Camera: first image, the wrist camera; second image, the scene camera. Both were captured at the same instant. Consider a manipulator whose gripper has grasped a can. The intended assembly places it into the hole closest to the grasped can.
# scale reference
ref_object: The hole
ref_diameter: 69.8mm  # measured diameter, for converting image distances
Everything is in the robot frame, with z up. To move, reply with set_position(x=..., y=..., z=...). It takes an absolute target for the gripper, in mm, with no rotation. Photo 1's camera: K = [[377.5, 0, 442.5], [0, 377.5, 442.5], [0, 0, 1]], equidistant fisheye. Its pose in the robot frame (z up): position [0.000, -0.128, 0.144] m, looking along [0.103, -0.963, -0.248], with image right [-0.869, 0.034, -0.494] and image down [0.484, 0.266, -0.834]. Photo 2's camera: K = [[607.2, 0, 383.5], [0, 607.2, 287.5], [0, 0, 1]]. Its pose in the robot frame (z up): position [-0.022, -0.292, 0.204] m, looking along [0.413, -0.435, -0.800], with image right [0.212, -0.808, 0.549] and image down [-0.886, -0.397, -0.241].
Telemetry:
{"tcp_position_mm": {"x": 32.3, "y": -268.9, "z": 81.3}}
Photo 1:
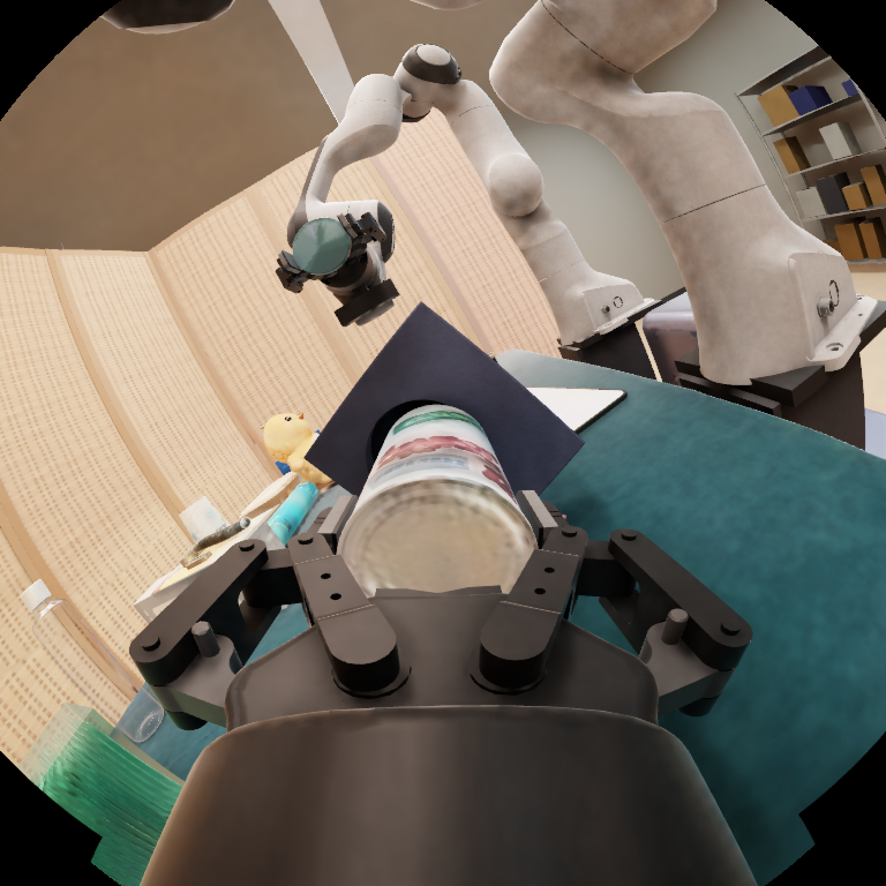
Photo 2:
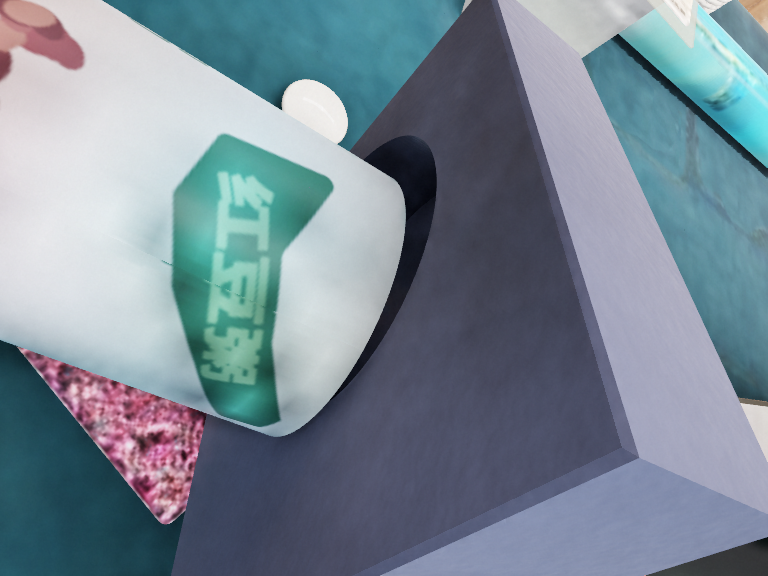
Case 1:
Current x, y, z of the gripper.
{"x": 32.3, "y": -268.9, "z": 81.3}
